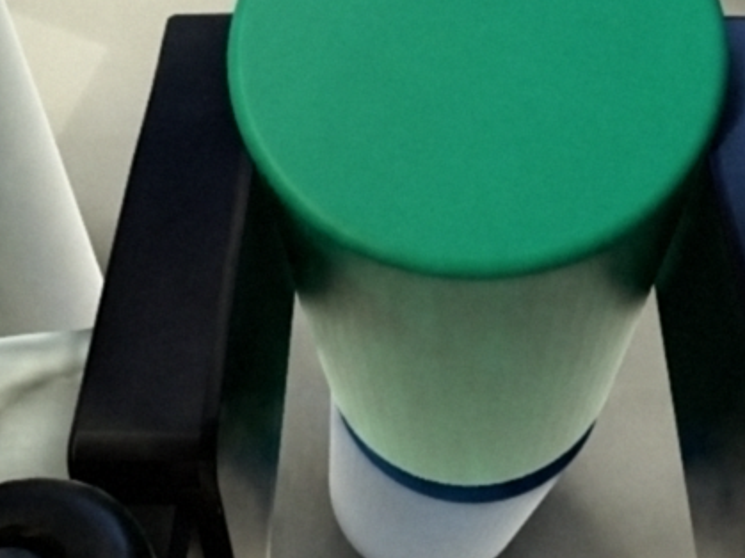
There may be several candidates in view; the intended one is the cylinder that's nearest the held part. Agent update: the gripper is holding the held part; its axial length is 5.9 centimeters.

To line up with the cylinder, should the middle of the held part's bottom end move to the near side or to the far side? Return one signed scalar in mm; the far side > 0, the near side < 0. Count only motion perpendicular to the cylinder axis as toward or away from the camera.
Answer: 1
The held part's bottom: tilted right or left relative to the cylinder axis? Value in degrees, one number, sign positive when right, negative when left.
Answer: 5
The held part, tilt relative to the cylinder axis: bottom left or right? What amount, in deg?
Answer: 5° right
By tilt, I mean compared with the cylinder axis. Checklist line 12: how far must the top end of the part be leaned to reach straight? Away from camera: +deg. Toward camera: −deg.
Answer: 2°
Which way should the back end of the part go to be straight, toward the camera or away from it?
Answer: Away from the camera, by 2°.
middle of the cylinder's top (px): (469, 364)
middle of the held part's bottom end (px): (469, 342)
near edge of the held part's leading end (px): (424, 481)
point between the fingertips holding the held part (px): (471, 113)
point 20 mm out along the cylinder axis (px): (490, 300)
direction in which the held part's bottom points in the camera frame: [0.03, 0.37, 0.93]
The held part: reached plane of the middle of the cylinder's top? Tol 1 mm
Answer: no
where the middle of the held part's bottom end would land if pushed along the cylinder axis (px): (461, 366)
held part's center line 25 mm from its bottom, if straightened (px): (499, 248)
